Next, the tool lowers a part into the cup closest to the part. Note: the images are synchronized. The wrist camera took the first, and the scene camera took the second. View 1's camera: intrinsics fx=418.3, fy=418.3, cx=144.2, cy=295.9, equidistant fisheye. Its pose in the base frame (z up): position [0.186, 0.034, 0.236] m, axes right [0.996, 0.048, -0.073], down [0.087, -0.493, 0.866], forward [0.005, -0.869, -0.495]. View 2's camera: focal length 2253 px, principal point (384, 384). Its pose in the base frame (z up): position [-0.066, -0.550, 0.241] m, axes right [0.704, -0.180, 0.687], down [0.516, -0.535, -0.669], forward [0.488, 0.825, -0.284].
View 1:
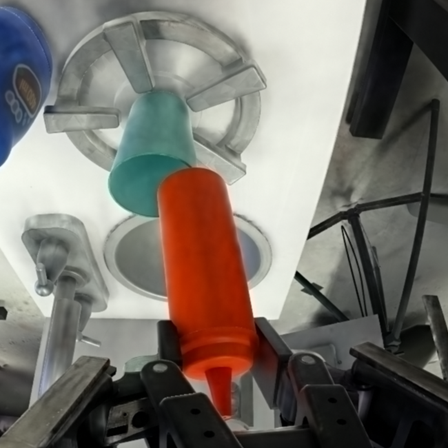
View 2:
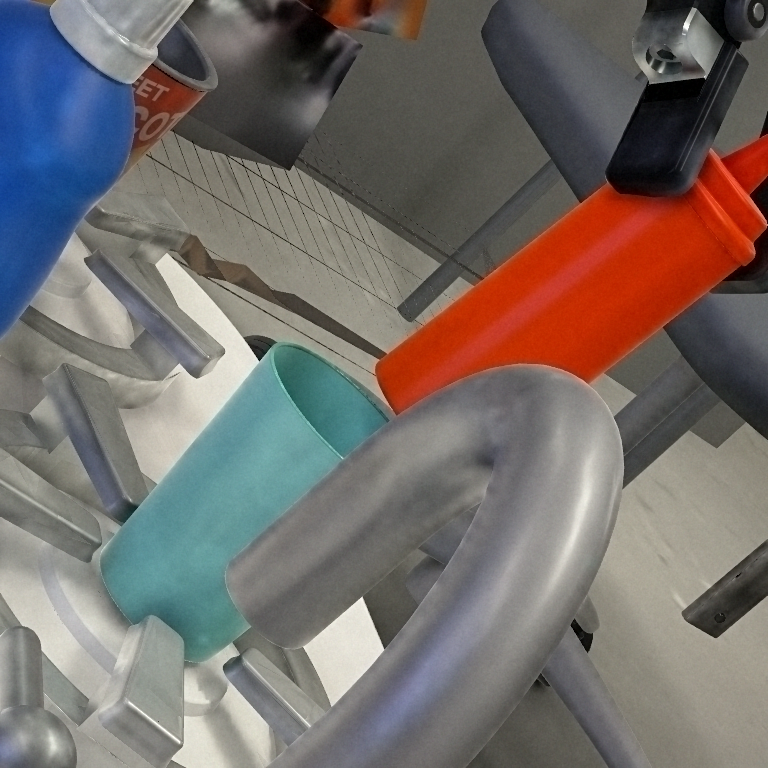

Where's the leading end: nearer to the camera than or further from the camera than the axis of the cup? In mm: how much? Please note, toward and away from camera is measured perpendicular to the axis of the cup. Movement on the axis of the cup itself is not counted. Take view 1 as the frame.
5.9 mm nearer
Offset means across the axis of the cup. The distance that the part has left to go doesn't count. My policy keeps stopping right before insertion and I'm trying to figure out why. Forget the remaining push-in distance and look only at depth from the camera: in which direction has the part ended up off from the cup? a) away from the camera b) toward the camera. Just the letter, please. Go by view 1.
b
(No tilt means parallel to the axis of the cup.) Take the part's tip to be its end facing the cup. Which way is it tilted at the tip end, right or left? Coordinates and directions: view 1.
left
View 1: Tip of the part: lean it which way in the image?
Right
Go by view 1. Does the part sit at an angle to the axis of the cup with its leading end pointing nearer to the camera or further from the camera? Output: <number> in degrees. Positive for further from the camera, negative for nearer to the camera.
0
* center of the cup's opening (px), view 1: (154, 187)
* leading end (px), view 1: (191, 191)
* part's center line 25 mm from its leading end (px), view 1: (198, 230)
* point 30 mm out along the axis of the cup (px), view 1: (150, 232)
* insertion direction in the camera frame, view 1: [0.07, -0.87, 0.50]
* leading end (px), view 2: (419, 422)
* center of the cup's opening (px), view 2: (347, 418)
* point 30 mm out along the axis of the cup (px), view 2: (437, 331)
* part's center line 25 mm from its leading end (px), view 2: (501, 358)
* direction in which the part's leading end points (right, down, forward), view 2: [-0.77, 0.60, 0.22]
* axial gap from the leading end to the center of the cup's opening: 7.2 mm
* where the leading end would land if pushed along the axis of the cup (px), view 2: (398, 442)
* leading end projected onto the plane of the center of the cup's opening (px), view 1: (191, 181)
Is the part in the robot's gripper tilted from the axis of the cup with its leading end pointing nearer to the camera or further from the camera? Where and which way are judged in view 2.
nearer
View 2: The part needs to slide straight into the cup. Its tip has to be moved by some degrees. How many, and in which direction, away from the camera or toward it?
4 degrees, away from the camera.
